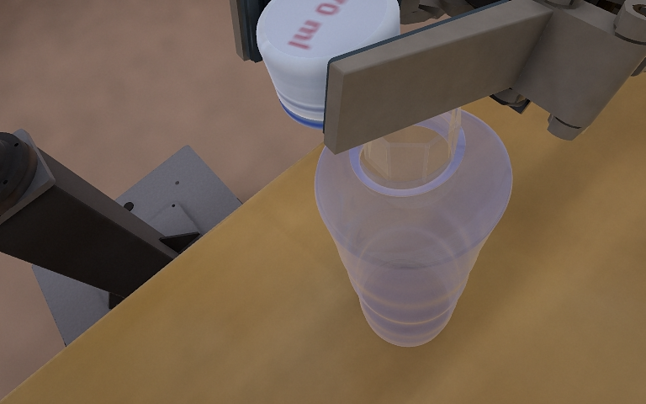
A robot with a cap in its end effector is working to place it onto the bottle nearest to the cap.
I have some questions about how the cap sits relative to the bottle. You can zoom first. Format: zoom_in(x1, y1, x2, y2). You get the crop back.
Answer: zoom_in(110, 0, 510, 400)
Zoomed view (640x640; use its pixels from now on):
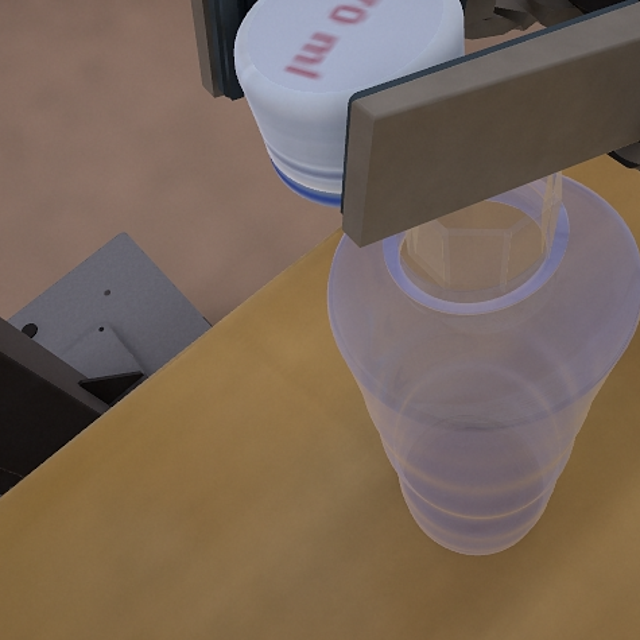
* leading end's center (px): (365, 129)
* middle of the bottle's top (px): (480, 172)
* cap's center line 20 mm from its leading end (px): (343, 25)
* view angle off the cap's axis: 46 deg
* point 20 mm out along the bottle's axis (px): (484, 76)
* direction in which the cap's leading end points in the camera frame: [0.19, 0.45, 0.87]
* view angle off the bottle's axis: 41 deg

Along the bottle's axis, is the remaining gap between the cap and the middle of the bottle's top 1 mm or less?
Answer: no
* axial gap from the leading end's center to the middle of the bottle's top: 7 mm
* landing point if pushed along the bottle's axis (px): (371, 158)
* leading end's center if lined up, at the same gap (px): (481, 143)
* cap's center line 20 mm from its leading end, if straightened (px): (345, 24)

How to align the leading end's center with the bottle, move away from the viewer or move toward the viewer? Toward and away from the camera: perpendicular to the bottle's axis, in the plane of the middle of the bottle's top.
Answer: toward

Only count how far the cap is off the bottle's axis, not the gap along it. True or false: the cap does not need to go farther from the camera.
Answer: True

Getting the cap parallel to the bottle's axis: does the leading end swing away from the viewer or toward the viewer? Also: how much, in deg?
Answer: toward, 1 deg

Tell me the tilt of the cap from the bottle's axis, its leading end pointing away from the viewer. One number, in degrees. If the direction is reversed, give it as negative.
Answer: 1

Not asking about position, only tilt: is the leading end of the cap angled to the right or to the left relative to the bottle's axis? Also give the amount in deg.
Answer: right, 1 deg
